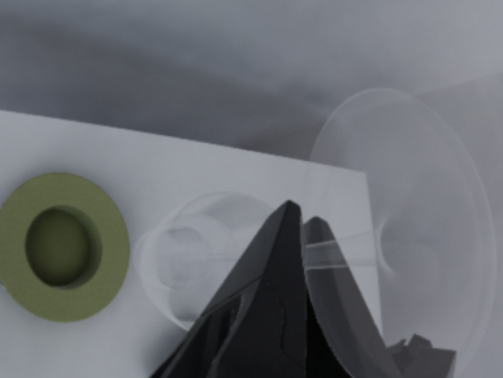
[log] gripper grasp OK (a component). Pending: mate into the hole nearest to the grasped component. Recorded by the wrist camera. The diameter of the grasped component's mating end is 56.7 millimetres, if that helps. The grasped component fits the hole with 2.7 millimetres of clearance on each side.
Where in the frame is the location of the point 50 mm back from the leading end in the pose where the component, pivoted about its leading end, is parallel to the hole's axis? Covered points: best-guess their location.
(270, 268)
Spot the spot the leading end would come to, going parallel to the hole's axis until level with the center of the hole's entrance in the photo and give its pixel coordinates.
(102, 263)
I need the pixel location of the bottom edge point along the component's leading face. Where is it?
(196, 322)
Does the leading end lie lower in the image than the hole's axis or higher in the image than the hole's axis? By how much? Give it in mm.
Lower, 11 mm
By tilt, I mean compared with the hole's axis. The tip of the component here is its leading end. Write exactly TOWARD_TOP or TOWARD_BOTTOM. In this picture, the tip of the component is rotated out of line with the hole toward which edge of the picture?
TOWARD_BOTTOM
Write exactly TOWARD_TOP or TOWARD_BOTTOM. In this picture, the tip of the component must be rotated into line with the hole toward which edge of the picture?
TOWARD_TOP
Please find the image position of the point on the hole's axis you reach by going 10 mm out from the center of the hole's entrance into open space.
(68, 247)
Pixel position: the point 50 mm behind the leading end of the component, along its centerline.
(234, 264)
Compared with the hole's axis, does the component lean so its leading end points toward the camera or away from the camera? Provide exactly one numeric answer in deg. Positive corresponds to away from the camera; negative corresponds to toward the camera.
18.6
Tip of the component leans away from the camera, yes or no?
Yes
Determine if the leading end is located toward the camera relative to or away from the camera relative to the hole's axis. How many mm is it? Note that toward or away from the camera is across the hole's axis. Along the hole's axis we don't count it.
Away, 31 mm
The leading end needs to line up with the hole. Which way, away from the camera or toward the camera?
Toward
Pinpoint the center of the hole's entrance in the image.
(64, 247)
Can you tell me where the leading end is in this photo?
(193, 268)
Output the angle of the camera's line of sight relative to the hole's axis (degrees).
15.0°
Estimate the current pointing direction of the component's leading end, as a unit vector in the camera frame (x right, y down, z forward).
[-0.51, 0.25, 0.82]
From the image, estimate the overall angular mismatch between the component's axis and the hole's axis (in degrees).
18.8°
